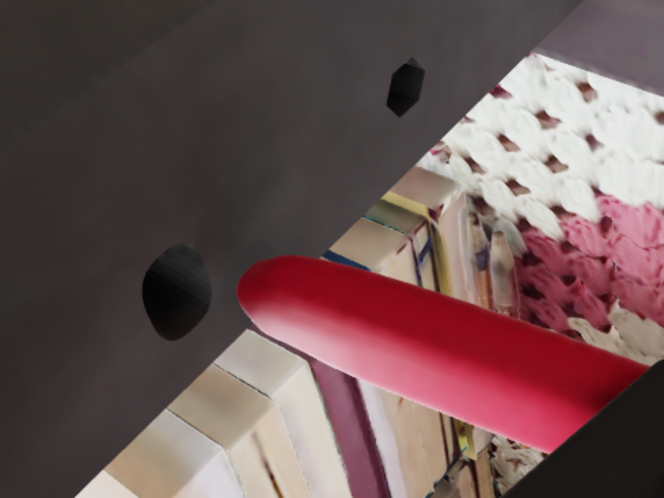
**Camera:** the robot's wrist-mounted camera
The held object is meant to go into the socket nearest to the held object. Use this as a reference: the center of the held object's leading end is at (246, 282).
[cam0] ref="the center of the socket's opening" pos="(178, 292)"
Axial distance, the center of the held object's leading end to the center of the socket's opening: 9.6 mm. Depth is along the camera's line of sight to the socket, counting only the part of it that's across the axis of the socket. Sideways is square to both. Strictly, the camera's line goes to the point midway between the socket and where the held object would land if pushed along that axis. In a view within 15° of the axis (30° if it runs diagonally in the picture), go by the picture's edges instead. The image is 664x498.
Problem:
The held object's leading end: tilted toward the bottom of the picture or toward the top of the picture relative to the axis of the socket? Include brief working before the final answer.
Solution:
Leading end at (246, 282)
50 mm back along its center line: (553, 399)
If it were straight, that would be at (537, 451)
The difference has a component of 51.4 px toward the top of the picture
At about 8.48 px/mm, that's 51.4 / 8.48 = 6.1 mm
Its back end leans asin(6.1 / 50) = 7° that way, so its leading end points toward the bottom of the picture
Final answer: down
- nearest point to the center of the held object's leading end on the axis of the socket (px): (221, 319)
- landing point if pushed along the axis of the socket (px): (203, 256)
